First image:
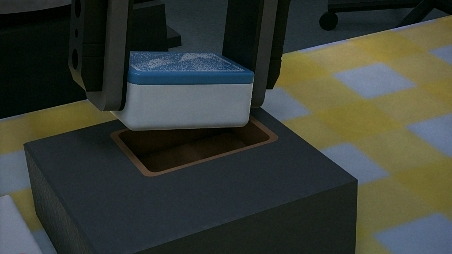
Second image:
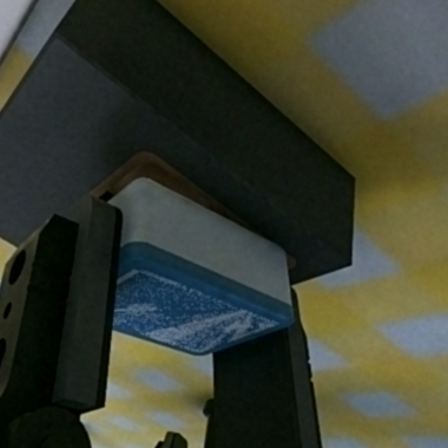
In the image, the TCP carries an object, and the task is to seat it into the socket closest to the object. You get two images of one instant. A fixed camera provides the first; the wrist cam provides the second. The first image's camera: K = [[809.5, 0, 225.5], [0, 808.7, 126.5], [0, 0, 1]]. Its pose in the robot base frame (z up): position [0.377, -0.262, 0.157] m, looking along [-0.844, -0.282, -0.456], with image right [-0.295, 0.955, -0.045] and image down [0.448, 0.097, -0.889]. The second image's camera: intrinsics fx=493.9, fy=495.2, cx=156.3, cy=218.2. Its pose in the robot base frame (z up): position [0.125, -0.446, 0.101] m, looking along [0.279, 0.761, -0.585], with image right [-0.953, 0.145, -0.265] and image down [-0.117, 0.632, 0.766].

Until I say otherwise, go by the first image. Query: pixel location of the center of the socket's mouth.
[193, 136]

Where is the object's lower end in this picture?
[173, 116]

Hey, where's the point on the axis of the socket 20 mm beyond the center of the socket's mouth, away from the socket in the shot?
[189, 81]

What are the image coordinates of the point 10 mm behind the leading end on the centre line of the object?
[176, 87]

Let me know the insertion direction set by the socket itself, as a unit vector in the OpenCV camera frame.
[0.04, 0.89, 0.46]

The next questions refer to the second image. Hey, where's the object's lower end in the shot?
[175, 239]

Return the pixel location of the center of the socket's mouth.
[180, 236]

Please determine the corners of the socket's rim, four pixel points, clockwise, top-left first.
[78, 213], [149, 157], [289, 261], [203, 294]

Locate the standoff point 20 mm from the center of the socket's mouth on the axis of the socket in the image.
[159, 307]

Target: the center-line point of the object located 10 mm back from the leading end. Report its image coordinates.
[174, 279]

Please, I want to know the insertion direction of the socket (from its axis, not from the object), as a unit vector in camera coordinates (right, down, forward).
[0.26, -0.77, 0.59]

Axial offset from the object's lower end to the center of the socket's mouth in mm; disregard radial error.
6.1 mm

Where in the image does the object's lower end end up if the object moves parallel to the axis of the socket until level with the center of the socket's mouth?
[181, 219]

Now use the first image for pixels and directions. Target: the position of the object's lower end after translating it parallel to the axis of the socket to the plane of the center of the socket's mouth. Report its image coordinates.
[174, 132]

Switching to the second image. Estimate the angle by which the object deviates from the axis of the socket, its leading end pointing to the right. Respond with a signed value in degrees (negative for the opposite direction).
-13.6

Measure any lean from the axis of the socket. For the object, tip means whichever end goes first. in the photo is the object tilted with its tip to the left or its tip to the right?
left

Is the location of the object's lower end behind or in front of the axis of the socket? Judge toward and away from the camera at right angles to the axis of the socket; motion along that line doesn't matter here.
in front

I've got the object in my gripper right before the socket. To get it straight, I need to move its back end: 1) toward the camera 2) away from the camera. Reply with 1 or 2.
1

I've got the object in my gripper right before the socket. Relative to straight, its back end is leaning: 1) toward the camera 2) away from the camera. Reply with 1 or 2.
2

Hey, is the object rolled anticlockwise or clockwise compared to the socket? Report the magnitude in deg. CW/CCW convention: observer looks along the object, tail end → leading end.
1.7° clockwise

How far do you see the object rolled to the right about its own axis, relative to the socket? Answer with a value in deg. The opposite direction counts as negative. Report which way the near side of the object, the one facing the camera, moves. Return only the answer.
1.7

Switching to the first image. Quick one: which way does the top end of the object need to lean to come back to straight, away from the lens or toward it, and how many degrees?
Toward the lens, 9.8°

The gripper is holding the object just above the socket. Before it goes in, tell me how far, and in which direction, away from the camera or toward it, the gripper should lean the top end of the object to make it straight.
9.8 degrees, toward the camera
